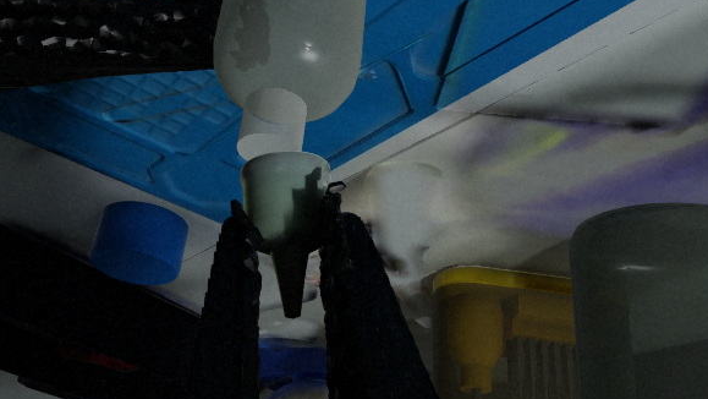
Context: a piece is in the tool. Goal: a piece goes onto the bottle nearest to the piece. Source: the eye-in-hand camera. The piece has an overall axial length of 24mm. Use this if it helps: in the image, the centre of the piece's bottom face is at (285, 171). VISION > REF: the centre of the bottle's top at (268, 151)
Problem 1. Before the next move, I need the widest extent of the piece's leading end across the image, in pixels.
91 px
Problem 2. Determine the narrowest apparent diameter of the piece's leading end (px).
40 px
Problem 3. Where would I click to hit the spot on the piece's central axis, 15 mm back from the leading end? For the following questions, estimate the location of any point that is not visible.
(290, 259)
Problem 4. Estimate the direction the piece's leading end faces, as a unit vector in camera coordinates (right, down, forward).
[-0.06, -0.89, 0.45]
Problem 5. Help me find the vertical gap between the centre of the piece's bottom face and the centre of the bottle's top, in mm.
4 mm
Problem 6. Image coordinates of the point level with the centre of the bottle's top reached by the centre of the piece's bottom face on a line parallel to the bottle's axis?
(288, 151)
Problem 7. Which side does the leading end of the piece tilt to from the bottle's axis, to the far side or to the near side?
Near side
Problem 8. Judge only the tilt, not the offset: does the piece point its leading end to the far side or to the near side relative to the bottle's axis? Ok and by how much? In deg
Near side, 4.6°
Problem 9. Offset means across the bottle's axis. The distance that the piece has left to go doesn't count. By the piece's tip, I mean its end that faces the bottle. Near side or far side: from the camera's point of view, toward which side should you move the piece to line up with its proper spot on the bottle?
Far side
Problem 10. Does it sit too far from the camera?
No.
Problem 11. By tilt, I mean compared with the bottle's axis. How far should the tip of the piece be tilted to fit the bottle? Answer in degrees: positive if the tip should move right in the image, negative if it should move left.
+10.3°
